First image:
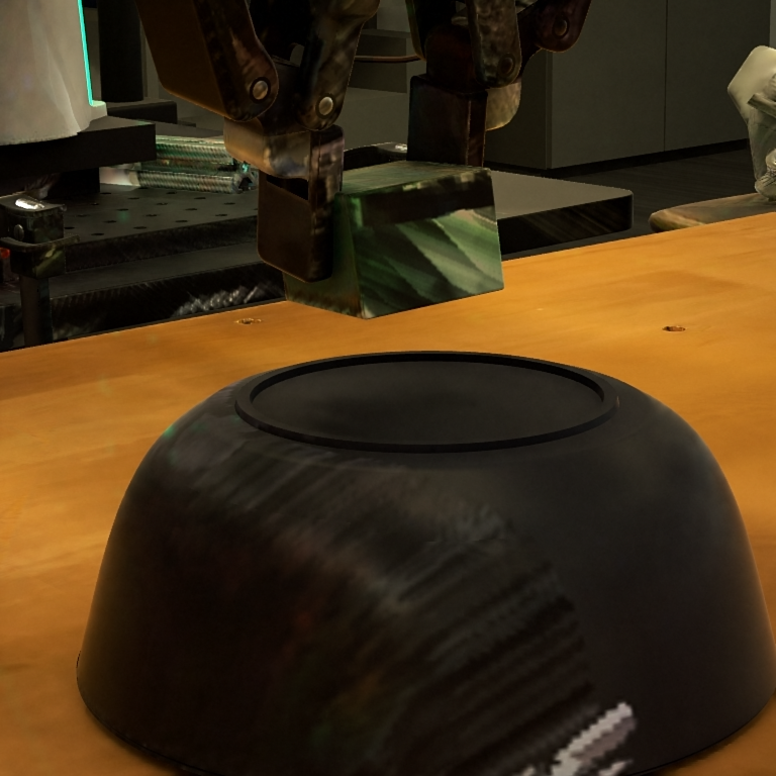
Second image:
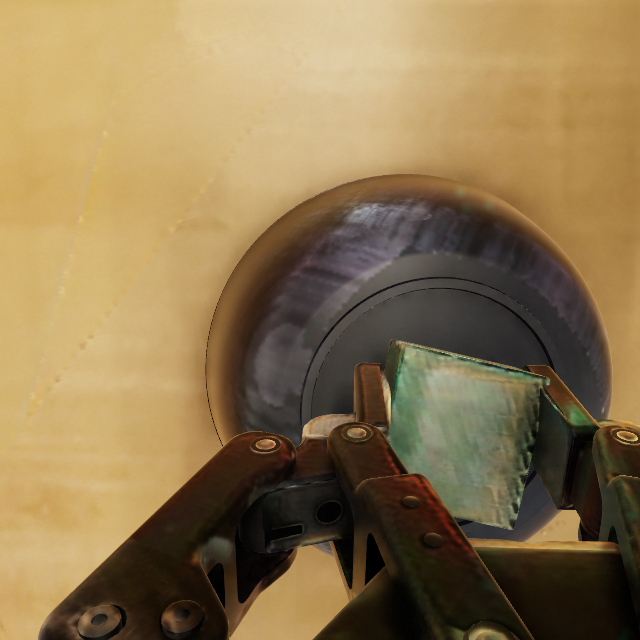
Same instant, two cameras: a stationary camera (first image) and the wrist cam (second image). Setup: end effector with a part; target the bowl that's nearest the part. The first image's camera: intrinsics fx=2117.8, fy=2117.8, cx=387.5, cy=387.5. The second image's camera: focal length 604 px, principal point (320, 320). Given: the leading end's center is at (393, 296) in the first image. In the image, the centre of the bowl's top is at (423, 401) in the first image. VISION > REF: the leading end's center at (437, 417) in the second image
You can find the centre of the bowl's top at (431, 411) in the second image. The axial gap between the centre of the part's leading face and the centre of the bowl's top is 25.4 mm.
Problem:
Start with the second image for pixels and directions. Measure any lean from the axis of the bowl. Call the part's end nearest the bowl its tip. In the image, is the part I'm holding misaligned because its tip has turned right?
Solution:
Yes
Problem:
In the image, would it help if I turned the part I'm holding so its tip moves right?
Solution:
No
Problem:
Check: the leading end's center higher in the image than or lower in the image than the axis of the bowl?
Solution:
higher
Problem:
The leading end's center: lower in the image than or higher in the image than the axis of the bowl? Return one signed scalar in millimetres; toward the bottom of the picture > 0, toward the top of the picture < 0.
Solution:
-5.8
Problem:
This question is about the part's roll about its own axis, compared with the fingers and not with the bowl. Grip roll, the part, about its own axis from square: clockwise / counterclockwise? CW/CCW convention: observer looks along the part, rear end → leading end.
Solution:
clockwise
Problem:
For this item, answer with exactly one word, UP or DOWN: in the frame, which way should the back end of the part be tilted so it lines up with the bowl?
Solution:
DOWN
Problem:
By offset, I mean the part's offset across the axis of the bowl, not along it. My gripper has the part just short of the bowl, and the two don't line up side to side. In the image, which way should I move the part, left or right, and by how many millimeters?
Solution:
Right, 3.9 mm
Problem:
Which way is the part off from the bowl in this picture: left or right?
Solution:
left
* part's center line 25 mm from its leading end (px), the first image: (381, 190)
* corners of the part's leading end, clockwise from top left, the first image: (285, 302), (422, 273), (506, 289), (362, 321)
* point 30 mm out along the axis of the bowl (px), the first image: (422, 277)
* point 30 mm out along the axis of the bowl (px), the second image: (454, 441)
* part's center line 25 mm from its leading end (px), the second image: (454, 438)
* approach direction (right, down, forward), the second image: [-0.04, -0.14, 0.99]
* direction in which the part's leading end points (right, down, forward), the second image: [0.02, -0.05, 1.00]
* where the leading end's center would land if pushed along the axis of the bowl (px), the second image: (420, 395)
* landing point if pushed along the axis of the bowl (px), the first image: (395, 400)
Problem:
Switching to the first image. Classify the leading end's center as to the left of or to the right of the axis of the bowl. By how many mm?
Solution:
left, 6.8 mm
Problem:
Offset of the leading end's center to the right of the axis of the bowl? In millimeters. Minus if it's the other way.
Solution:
-6.8
